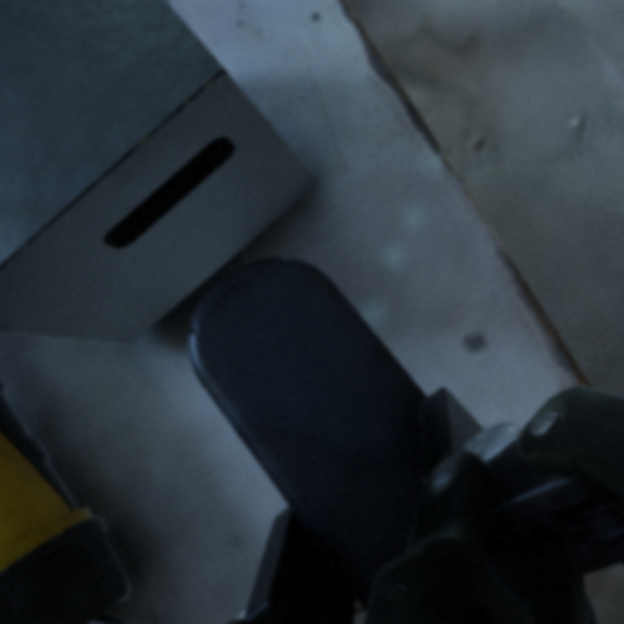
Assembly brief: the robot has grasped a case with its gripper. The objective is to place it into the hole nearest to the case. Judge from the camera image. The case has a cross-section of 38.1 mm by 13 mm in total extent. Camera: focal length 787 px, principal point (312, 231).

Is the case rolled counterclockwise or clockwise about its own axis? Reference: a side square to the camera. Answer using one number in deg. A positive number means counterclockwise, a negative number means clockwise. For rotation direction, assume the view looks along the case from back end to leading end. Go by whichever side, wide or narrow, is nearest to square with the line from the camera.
1
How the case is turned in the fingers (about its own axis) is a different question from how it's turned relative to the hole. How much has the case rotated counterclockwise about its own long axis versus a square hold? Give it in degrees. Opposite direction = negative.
-18
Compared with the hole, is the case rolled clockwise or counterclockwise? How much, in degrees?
9° clockwise
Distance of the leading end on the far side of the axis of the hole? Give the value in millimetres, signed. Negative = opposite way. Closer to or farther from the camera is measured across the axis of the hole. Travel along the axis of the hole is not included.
4
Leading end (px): (227, 280)
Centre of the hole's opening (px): (170, 194)
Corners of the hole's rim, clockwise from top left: (96, 241), (221, 132), (239, 149), (123, 251)
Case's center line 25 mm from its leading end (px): (291, 364)
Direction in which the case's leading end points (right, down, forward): [-0.61, -0.74, 0.26]
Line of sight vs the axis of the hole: 65°
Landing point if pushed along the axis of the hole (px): (167, 204)
